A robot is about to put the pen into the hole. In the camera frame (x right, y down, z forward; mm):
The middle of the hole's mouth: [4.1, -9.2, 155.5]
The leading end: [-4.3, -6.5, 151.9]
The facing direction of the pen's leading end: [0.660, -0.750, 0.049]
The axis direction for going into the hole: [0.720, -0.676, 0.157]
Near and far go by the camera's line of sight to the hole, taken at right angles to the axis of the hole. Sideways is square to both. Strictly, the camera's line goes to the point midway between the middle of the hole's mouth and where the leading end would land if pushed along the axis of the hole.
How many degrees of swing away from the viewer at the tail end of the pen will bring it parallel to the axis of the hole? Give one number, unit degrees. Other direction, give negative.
-6

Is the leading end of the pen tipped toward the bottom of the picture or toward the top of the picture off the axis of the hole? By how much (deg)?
up, 6 deg

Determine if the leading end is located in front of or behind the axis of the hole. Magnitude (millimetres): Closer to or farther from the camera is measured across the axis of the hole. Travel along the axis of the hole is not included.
in front, 2 mm

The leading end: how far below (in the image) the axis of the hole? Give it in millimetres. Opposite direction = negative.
-4
